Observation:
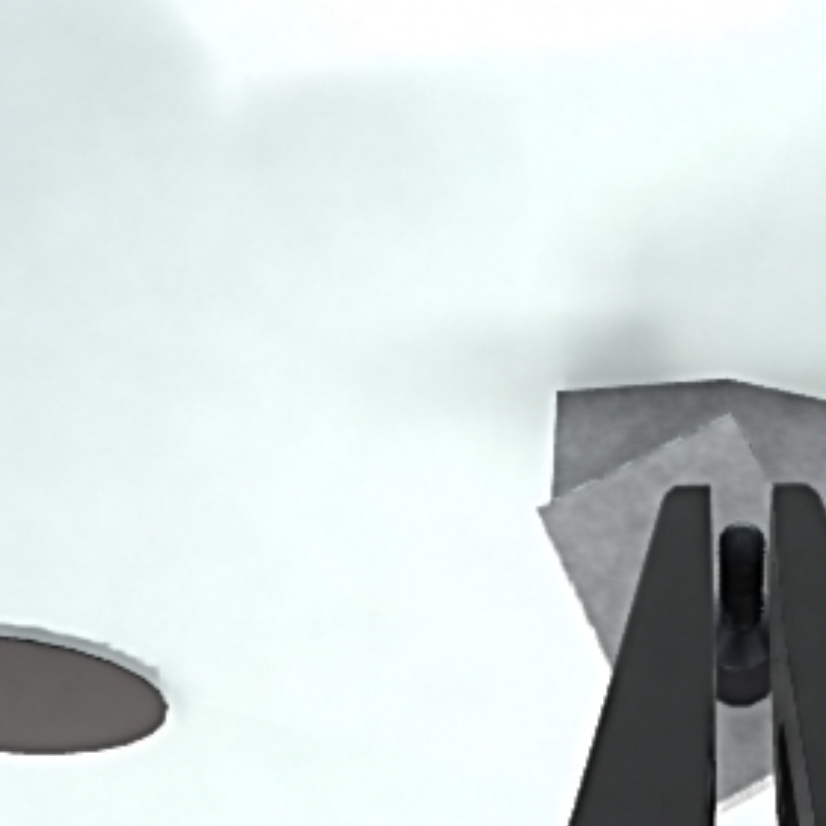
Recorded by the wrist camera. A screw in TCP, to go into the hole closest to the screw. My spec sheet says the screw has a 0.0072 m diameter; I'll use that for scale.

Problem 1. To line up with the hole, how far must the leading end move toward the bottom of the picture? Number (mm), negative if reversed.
-3
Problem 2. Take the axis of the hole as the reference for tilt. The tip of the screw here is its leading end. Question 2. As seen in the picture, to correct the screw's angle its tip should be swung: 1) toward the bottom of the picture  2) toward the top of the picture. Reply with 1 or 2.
2
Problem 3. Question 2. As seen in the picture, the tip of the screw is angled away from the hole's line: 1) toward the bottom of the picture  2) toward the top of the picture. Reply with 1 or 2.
1
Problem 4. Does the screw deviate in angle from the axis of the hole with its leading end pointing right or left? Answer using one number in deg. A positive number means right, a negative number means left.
0
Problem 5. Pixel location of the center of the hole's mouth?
[739, 663]
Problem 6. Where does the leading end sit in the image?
[739, 628]
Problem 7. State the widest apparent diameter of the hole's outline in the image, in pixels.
87
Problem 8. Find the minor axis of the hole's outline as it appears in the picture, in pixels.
82
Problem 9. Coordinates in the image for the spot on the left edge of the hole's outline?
[697, 663]
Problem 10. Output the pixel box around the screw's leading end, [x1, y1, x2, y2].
[696, 588, 783, 670]
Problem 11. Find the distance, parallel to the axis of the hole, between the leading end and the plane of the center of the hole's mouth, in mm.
Can't tell exactly from nearly end-on: about 29 to 47 mm. A look from the side would settle it.
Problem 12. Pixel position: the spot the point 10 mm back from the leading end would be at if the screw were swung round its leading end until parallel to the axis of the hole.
[742, 603]
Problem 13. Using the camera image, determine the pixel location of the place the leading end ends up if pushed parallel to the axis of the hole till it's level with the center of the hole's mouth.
[734, 693]
